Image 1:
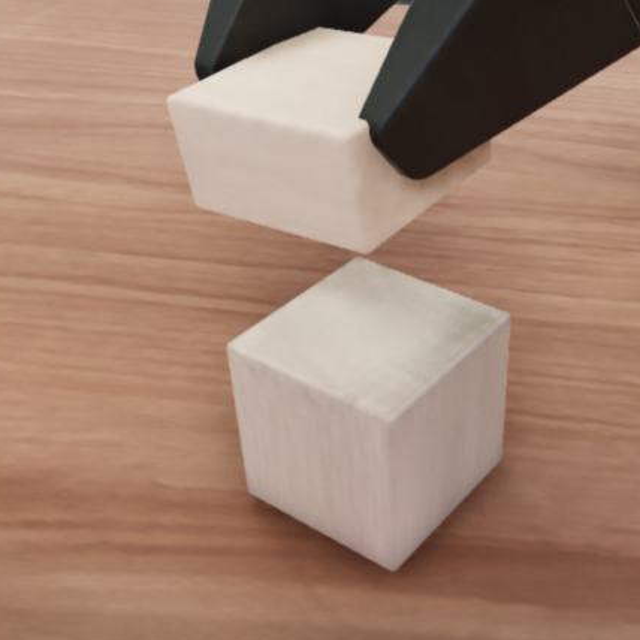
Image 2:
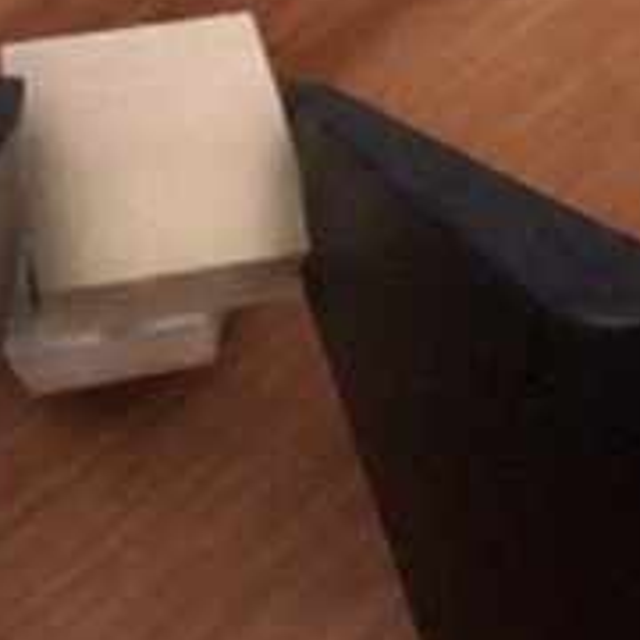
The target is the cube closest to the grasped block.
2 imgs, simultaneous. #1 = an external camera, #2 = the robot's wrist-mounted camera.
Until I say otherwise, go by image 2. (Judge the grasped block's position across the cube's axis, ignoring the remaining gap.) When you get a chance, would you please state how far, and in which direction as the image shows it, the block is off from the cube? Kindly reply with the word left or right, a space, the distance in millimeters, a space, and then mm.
right 6.1 mm

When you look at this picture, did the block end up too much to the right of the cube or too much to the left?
right

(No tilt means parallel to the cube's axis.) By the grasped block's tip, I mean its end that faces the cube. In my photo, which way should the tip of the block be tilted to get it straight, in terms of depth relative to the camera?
Away from the camera

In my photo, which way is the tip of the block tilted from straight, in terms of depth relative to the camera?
Toward the camera

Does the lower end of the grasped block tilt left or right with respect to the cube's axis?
Left

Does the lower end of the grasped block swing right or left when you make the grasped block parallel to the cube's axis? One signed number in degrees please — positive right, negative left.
5

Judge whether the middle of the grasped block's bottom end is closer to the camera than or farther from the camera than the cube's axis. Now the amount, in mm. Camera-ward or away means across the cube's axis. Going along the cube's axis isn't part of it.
Closer, 2.7 mm

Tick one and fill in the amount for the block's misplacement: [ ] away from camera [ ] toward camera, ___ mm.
Toward camera, 2.7 mm

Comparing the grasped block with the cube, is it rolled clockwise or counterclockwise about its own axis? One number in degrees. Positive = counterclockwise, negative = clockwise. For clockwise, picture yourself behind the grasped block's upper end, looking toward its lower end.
1

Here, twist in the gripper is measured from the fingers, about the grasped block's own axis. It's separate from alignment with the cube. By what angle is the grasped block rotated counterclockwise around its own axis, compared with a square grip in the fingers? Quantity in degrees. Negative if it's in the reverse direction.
10

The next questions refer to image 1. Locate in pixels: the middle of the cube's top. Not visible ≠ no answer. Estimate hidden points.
(372, 326)

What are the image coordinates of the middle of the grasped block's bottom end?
(347, 183)

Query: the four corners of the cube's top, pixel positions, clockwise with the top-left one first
(222, 341), (359, 251), (513, 312), (389, 421)

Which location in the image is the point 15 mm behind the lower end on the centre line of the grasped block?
(328, 76)

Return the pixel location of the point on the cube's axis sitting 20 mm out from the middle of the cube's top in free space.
(366, 200)

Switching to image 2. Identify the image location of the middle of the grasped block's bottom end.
(142, 198)

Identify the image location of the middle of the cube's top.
(96, 230)

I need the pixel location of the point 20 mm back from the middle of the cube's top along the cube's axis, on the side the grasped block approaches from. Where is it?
(88, 178)

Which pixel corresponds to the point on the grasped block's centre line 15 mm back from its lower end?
(153, 142)

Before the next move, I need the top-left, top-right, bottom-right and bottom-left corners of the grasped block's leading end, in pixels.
(3, 108), (232, 76), (297, 298), (37, 341)

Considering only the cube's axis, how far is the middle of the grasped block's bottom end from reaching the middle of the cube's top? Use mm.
19.3 mm

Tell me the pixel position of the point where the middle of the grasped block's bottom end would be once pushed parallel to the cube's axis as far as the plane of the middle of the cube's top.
(143, 246)

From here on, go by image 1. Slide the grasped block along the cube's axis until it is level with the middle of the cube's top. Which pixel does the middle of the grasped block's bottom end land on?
(354, 302)

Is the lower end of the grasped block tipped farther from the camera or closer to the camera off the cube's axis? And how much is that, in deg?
Closer, 1 degree
